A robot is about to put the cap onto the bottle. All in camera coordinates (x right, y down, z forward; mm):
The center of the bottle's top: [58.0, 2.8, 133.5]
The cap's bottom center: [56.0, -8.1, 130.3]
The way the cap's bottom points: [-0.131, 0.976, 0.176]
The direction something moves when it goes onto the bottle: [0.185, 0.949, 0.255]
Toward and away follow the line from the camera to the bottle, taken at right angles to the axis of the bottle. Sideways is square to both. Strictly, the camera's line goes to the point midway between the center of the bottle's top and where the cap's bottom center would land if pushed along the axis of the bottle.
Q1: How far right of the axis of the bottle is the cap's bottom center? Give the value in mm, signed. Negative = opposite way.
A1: 0.2
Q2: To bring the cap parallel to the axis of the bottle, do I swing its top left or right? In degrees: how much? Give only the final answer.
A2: left, 15°
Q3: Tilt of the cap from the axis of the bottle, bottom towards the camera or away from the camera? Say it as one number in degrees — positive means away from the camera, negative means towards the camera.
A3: -11
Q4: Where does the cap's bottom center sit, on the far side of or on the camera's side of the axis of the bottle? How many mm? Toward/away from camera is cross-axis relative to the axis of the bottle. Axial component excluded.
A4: camera's side, 0.2 mm
